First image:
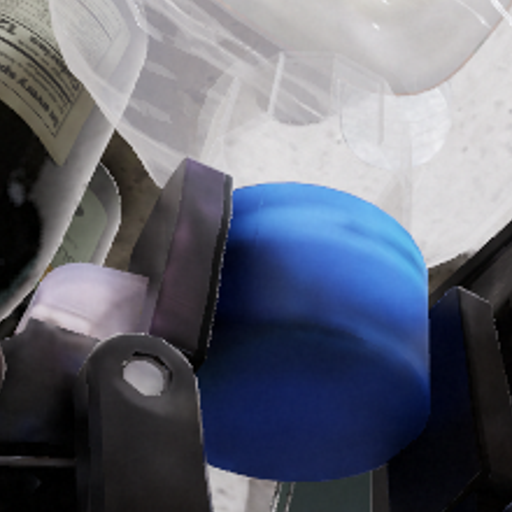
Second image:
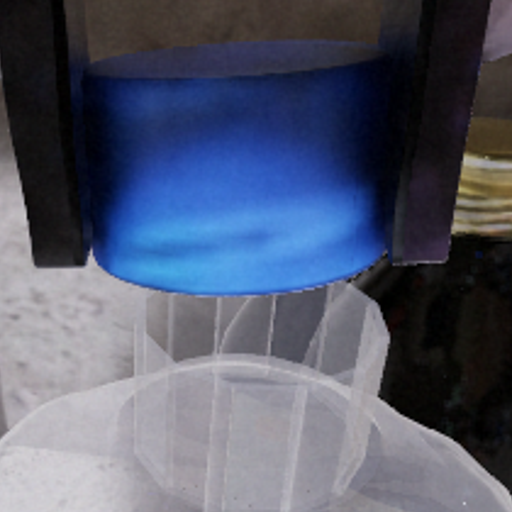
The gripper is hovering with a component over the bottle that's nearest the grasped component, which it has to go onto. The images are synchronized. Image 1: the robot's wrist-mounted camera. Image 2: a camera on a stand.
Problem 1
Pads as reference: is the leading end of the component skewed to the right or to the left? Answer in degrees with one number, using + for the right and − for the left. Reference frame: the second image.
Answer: +0.2

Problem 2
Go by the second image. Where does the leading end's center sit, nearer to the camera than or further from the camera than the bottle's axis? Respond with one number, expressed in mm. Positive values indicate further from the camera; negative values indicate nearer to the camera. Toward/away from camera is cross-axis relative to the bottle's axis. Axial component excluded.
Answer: +6.6

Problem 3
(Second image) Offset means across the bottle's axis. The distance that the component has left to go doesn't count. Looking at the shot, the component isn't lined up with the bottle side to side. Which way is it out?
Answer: Left

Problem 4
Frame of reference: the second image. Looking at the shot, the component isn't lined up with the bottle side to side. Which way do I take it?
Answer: Right

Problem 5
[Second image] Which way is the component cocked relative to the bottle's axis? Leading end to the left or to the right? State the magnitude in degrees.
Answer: right, 5.3°

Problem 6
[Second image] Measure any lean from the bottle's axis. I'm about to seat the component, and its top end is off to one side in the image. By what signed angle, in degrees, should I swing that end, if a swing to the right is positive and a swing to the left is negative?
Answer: 5.3°

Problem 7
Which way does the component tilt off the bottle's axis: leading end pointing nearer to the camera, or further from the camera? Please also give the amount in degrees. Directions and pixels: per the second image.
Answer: nearer, 9.4°

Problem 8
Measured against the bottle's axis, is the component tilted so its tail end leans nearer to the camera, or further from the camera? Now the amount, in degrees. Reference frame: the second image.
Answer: further, 9.4°
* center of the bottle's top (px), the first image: (303, 209)
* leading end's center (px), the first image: (297, 274)
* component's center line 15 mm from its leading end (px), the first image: (288, 348)
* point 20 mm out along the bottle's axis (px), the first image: (293, 285)
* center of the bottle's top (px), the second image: (259, 317)
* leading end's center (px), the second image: (236, 248)
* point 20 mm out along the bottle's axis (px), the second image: (273, 186)
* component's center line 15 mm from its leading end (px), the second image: (235, 143)
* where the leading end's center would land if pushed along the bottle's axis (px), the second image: (233, 292)
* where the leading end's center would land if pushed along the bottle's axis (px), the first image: (301, 248)

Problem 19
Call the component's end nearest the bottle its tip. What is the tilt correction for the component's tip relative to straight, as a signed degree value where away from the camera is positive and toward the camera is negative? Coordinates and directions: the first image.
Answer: +10.7°
